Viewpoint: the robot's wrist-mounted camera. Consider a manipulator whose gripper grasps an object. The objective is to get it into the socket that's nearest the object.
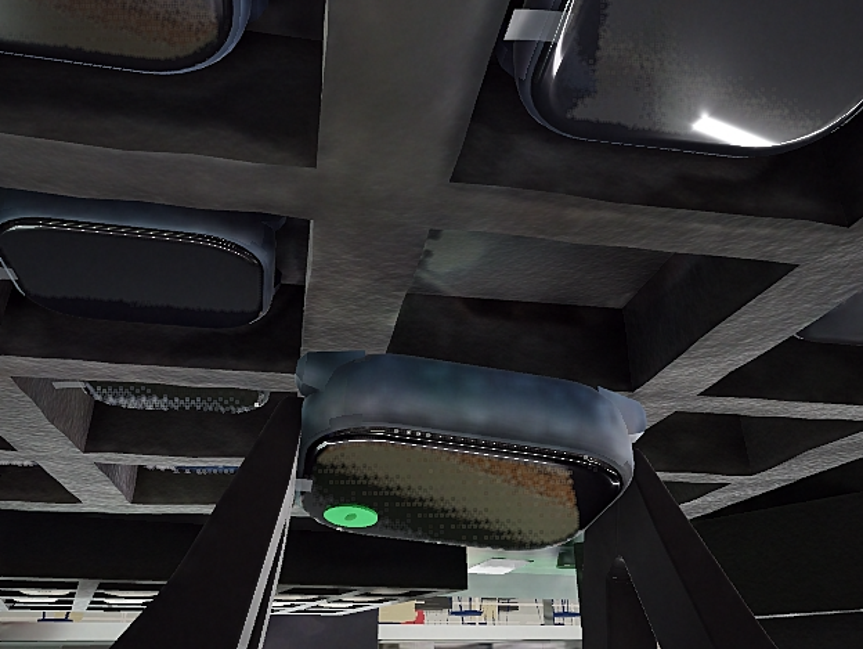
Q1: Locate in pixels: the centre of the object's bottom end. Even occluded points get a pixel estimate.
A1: [457, 413]
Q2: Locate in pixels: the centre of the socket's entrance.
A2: [554, 329]
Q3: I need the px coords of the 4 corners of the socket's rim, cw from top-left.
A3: [427, 224], [802, 263], [631, 393], [373, 378]
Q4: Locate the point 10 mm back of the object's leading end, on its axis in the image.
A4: [454, 475]
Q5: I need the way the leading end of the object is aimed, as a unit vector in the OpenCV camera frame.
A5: [0.04, -0.80, 0.60]
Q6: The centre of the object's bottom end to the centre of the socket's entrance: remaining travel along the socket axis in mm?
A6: 20.1 mm
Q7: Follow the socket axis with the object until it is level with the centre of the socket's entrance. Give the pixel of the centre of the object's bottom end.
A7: [453, 295]
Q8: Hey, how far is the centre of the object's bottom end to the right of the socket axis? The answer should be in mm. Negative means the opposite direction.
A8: -16.8
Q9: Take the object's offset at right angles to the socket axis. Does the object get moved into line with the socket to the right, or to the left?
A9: right
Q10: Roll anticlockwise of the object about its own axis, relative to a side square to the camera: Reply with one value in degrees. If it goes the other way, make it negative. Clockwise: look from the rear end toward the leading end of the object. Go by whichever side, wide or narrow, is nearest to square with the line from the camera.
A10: -11.9
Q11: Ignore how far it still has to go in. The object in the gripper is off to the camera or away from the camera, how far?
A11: To the camera, 15.9 mm.
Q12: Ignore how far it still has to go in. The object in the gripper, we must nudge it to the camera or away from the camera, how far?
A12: Away from the camera, 15.9 mm.
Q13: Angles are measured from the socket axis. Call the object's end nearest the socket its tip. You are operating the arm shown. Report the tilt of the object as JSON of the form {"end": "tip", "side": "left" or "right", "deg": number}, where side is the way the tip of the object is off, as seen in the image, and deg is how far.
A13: {"end": "tip", "side": "right", "deg": 2.2}
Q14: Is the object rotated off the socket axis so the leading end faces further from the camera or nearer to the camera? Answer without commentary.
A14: Further
